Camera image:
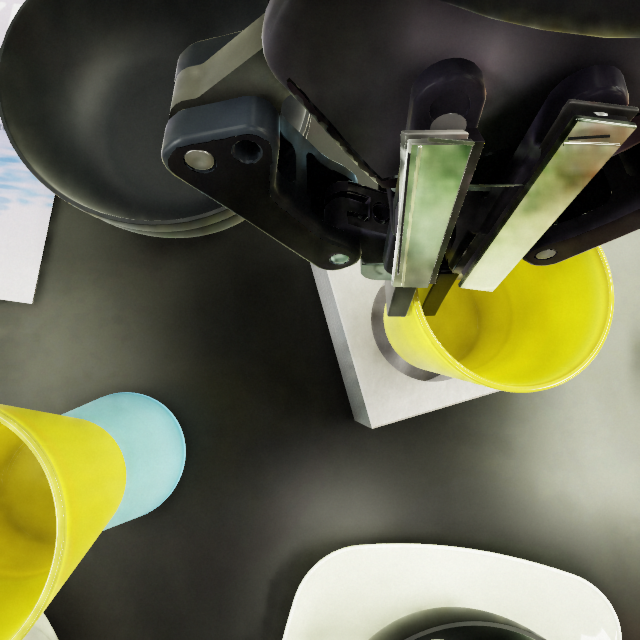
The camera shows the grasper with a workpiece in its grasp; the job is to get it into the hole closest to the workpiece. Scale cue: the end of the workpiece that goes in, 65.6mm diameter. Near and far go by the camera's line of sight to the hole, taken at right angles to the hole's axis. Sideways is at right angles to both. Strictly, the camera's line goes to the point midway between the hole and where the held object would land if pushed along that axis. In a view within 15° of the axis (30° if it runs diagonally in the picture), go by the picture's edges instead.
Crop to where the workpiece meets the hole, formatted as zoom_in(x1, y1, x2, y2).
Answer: zoom_in(340, 230, 560, 450)
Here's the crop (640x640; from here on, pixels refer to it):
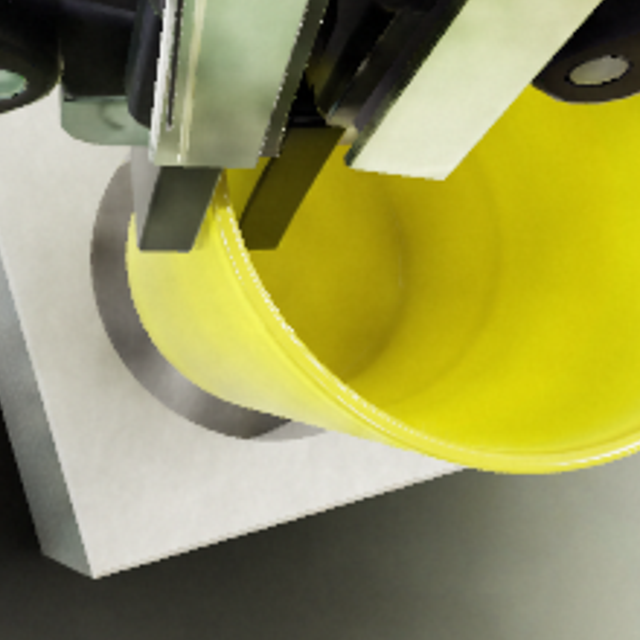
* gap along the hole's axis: 2.0 mm
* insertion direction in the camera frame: [-0.07, 0.15, 0.99]
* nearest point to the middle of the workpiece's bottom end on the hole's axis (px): (268, 262)
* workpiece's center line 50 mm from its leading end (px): (390, 208)
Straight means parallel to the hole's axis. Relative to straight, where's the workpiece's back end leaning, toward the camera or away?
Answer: It's leaning away from the camera.
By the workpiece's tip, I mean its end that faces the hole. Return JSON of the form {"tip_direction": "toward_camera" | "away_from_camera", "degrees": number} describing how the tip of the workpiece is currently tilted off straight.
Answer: {"tip_direction": "toward_camera", "degrees": 3}
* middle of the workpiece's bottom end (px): (268, 263)
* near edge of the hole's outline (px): (107, 336)
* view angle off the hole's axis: 20°
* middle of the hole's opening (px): (264, 264)
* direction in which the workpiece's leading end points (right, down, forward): [-0.12, 0.17, 0.98]
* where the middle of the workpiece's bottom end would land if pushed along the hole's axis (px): (265, 264)
